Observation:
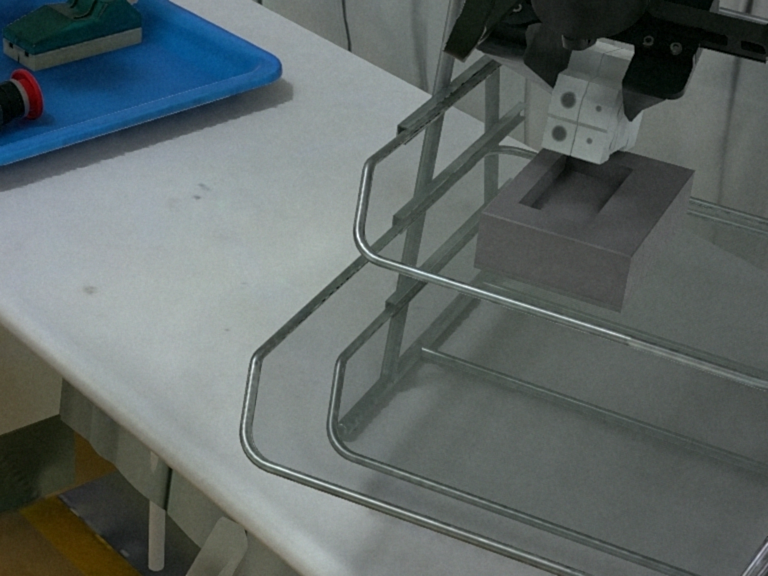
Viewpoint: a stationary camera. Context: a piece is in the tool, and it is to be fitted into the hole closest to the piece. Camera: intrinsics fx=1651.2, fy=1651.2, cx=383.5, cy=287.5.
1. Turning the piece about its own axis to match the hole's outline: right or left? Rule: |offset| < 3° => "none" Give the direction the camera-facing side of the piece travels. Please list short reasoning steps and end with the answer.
Across its lower end, its midline runs from [559, 138] to [618, 155]
Matched to the hole, that would run from [559, 138] to [618, 155]
So it's rolled about 0°
=> none
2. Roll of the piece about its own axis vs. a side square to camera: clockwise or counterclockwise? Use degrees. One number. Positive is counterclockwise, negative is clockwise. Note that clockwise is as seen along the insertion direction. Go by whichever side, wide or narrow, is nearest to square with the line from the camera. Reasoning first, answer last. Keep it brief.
Across its lower end, its midline runs from [559, 138] to [618, 155]
Square to the camera, that would run from [558, 139] to [619, 153]
So it's rolled about 14° clockwise
=> -14
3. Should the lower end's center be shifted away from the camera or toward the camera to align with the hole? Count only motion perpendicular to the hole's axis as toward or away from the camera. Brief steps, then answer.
Lower end at [588, 146], hole at [577, 185]
Gap along the axis ≈ 10.8 mm
Pushed straight in, it lands at [585, 165]
Its miss has a component of 21.2 px away from the camera
Scale that way ≈ 0.87 px/mm
Offset = 21.2 / 0.87 = 24.4 mm
=> toward
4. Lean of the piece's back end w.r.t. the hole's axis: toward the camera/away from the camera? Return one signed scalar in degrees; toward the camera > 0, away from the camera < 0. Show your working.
If it were straight, the piece would be seen about 65° from end-on
It's seen about 78° from end-on
Its back end leans 78 - 65 = 13° away from the camera, so its lower end points toward the camera
=> -13
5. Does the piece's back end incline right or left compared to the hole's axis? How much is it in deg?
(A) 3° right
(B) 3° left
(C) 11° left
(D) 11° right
A
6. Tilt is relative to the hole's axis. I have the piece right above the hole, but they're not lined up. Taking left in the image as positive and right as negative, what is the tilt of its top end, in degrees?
-3°
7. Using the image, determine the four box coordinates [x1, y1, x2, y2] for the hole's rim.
[516, 148, 635, 225]
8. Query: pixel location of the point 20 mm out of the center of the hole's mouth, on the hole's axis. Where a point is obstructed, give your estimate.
[583, 150]
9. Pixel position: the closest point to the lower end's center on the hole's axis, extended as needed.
[580, 166]
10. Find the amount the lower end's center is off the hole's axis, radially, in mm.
24.6 mm
